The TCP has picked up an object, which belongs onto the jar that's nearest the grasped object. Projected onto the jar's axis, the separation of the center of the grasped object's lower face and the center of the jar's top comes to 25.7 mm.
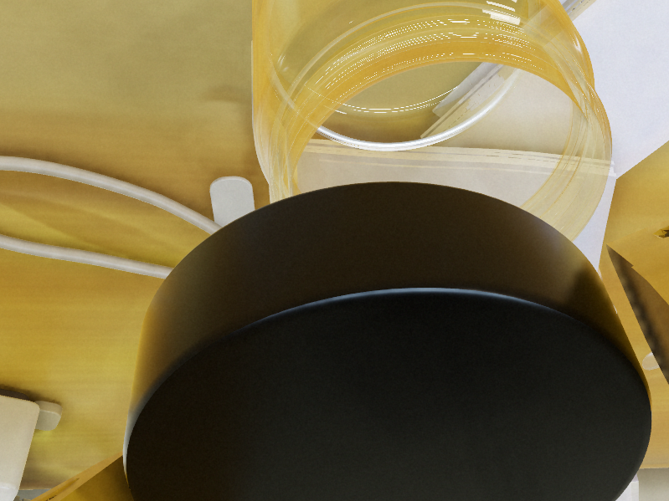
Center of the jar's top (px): x=445, y=196
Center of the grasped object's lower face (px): x=380, y=362
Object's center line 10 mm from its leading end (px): x=391, y=442
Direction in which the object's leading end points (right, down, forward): [-0.10, -0.65, 0.76]
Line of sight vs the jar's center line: 42 degrees
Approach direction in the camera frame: [-0.12, -0.68, 0.72]
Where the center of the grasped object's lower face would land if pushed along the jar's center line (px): x=355, y=203
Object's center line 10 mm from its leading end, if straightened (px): x=393, y=445
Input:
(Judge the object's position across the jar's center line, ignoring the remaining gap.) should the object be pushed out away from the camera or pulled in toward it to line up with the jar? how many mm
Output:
pushed out away from the camera, 2.1 mm
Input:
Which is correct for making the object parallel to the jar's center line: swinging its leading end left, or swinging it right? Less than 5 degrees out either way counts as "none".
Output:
none
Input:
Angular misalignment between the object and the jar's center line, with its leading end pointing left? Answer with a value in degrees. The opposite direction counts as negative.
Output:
0
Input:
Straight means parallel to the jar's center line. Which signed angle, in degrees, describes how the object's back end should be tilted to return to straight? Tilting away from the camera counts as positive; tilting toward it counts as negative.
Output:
+3°
